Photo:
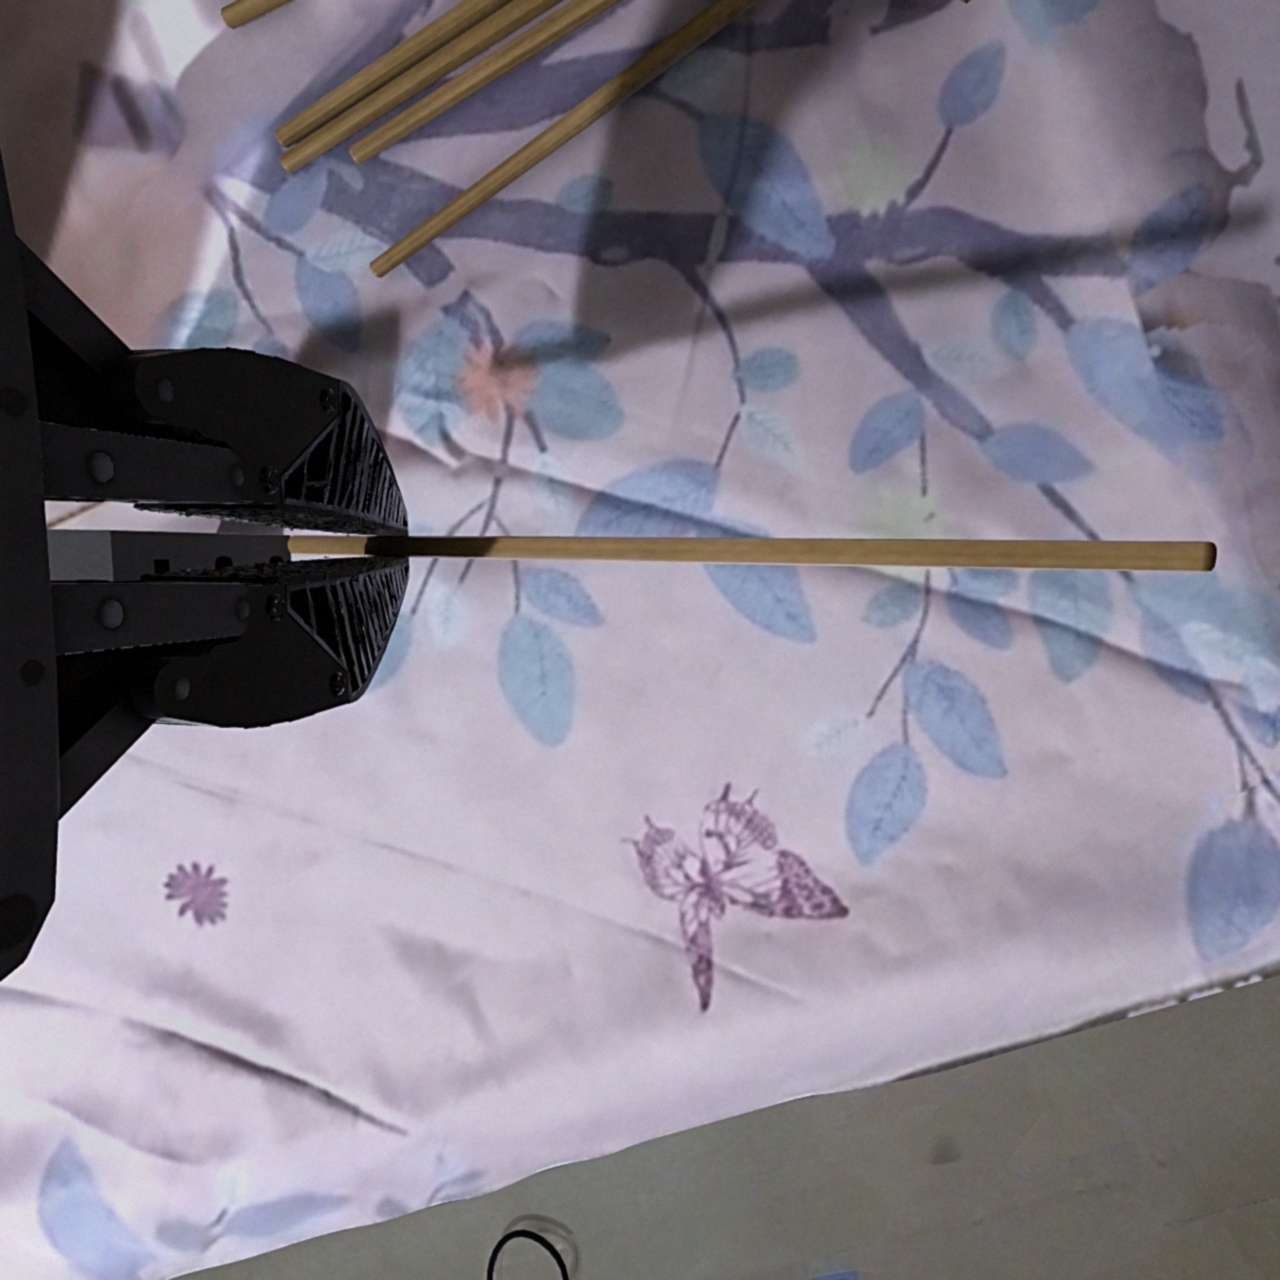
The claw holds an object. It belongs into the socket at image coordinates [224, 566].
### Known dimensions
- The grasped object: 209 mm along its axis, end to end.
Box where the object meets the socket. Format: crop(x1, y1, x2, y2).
crop(80, 340, 390, 650)
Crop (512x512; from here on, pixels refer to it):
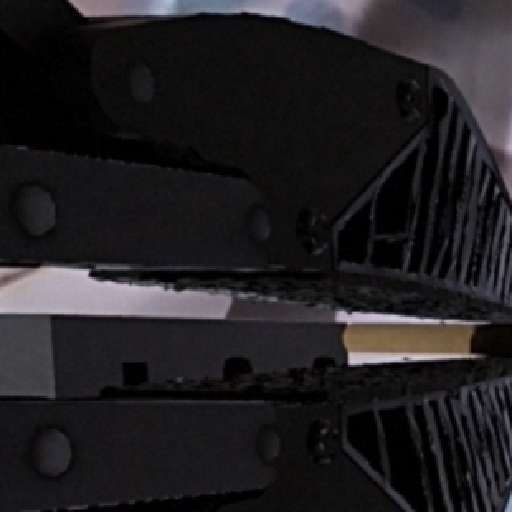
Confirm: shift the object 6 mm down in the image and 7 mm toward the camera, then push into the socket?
No. That move goes the wrong way. Swing the object's back end 3 degrees toward the camera, pivoting on its leading end. Move the object 6 mm down in the image and 7 mm away from the camera. Then push it straight in.
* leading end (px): (351, 338)
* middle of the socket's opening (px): (238, 374)
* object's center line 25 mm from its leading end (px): (486, 340)
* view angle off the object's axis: 50 degrees
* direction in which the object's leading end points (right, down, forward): [-0.96, -0.04, 0.27]
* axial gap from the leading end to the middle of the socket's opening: 31 mm
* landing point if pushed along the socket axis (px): (204, 336)
